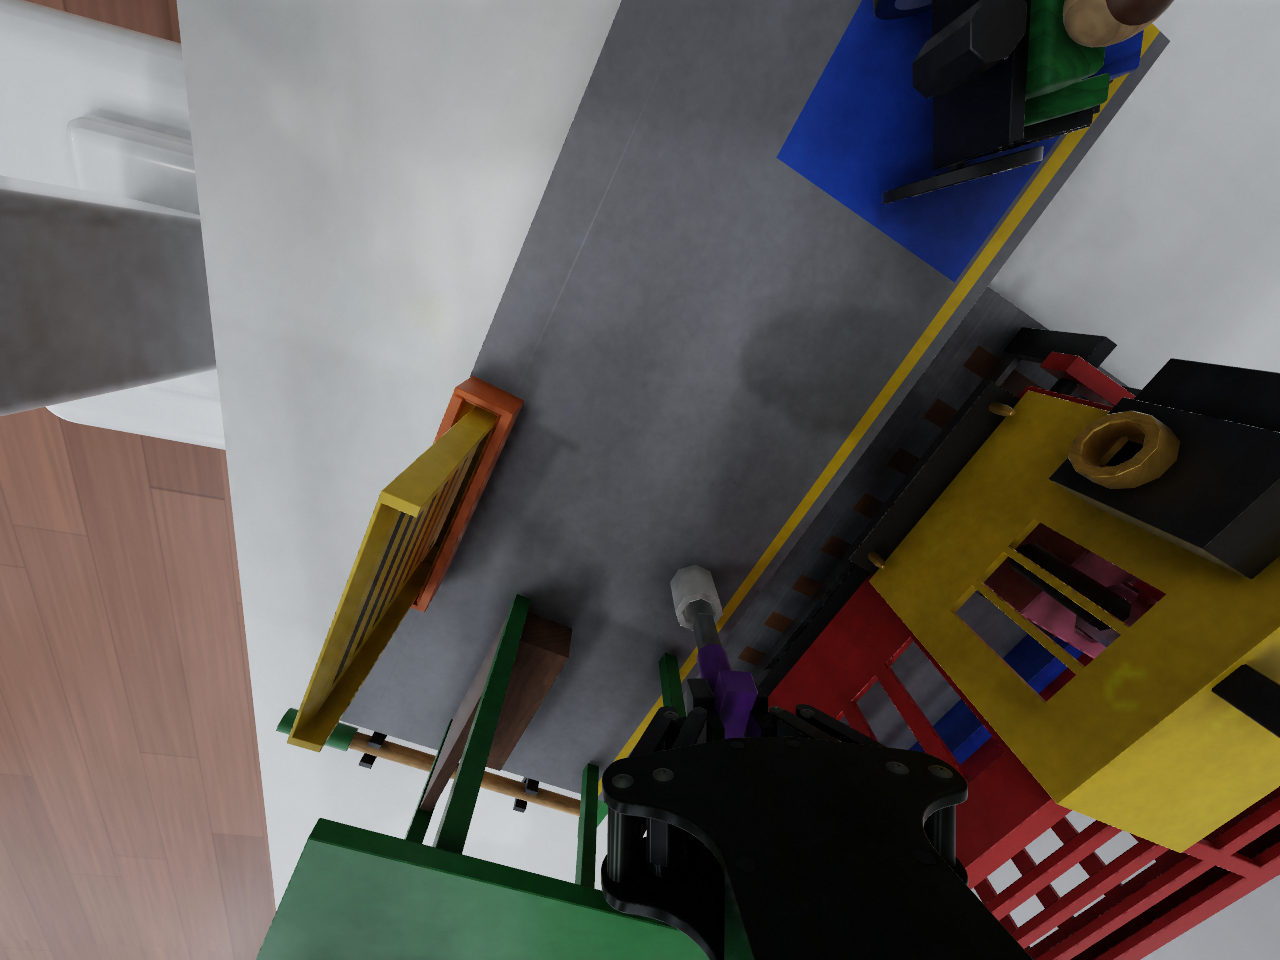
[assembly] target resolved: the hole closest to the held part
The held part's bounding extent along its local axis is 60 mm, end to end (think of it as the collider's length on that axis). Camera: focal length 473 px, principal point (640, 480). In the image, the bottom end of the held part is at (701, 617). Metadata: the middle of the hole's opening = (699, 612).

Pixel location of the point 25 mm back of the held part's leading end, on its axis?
(711, 656)
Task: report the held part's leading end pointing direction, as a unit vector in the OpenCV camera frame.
[-0.05, -0.39, 0.92]
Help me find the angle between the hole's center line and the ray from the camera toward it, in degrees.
39
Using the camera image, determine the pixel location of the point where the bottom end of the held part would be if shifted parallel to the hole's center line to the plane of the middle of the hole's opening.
(699, 608)
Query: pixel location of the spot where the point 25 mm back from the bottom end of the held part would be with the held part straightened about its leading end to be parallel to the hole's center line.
(711, 656)
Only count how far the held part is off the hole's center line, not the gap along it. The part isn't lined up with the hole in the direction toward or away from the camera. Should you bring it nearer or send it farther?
Farther
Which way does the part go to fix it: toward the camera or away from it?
Away from the camera, 3 mm.
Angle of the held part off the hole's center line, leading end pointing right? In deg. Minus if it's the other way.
0
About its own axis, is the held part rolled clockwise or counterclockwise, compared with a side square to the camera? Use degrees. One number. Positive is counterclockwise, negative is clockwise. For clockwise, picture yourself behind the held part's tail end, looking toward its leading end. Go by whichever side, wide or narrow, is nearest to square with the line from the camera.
-23
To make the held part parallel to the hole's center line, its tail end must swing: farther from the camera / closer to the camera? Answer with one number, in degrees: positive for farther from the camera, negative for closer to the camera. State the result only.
0
